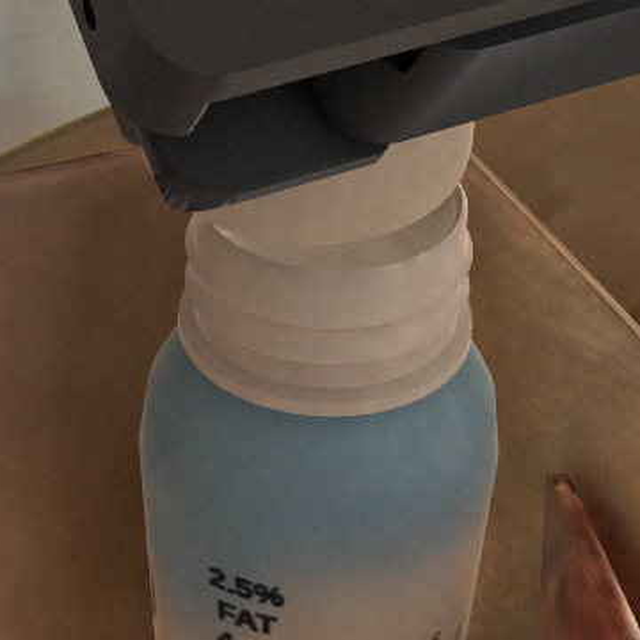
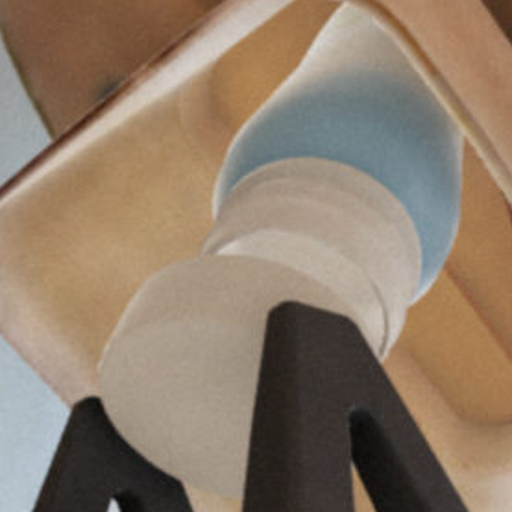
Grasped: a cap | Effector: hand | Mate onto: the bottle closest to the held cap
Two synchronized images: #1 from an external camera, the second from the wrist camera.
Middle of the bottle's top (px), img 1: (332, 195)
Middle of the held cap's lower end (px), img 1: (305, 136)
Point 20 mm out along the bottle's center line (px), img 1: (339, 56)
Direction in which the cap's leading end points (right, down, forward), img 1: [-0.08, 0.71, 0.70]
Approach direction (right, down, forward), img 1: [-0.08, 0.79, 0.61]
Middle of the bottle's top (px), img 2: (287, 318)
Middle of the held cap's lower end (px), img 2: (251, 356)
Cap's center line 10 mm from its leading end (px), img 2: (233, 403)
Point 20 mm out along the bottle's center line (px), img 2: (251, 397)
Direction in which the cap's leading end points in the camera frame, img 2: [0.30, -0.53, 0.79]
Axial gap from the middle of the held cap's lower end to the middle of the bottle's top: 9 mm
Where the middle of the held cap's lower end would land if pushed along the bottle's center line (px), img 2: (267, 323)
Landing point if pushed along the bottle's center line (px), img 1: (303, 197)
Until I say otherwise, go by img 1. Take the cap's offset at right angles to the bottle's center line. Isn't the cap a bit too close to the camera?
Yes
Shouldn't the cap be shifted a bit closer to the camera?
No
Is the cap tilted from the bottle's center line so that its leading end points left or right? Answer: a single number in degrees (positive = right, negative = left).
0
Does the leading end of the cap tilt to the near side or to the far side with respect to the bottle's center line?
Far side
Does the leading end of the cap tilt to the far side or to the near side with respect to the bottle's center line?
Far side
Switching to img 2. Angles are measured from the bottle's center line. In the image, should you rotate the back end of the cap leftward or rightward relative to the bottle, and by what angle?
Leftward, 4°
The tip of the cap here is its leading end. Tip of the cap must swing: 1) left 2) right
2
